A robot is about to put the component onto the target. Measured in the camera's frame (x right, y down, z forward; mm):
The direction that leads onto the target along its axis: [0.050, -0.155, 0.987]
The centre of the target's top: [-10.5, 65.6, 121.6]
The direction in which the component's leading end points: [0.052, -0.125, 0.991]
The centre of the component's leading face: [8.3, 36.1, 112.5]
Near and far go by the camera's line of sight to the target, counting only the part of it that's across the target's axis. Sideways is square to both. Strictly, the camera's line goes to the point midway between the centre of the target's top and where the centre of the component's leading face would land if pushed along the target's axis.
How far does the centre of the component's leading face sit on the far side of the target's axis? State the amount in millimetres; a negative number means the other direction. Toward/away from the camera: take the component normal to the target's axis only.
-32
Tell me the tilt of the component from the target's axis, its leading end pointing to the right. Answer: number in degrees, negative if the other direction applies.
0
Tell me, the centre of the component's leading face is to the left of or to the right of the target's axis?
Right
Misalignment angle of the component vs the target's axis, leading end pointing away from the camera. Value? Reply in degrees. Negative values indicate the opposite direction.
2
